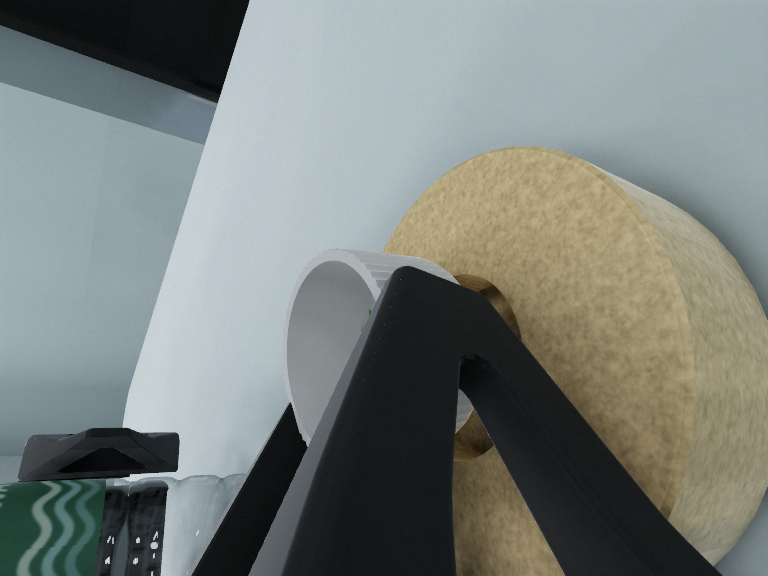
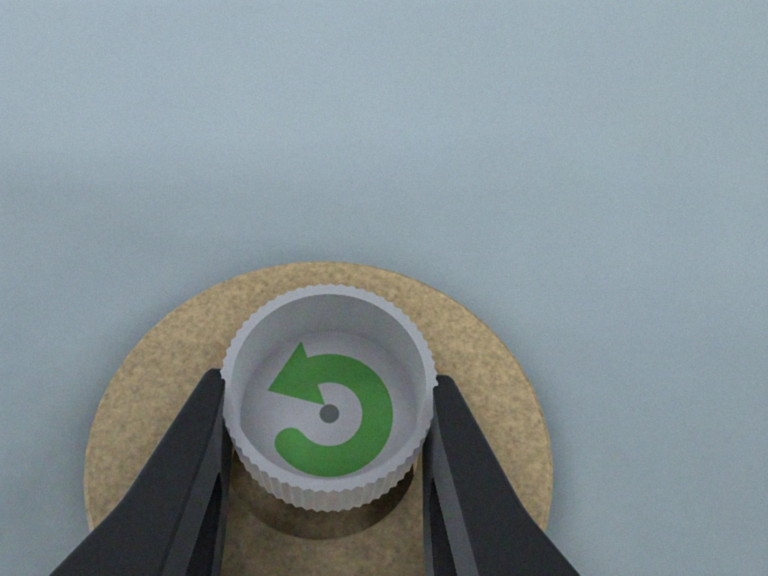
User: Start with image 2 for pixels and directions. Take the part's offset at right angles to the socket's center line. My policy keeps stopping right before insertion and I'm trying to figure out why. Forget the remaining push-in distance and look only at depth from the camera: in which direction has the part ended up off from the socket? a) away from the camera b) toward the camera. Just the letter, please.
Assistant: a
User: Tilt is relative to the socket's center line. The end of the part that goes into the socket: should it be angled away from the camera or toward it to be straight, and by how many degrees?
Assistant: Toward the camera, 10°
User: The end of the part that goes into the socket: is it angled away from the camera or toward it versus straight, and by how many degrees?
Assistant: Away from the camera, 10°
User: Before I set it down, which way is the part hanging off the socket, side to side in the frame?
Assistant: Right
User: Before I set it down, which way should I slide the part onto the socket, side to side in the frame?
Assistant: Left
